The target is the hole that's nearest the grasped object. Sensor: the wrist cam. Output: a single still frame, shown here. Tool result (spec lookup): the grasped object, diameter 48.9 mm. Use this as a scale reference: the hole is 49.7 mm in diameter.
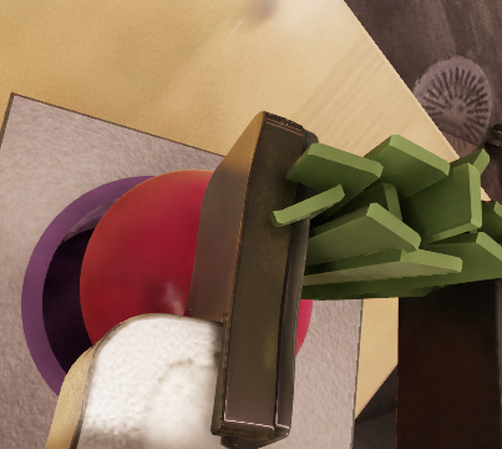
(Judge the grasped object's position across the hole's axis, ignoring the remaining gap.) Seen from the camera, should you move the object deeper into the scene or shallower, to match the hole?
Shallower
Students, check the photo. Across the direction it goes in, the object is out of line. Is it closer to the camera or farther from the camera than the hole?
Farther
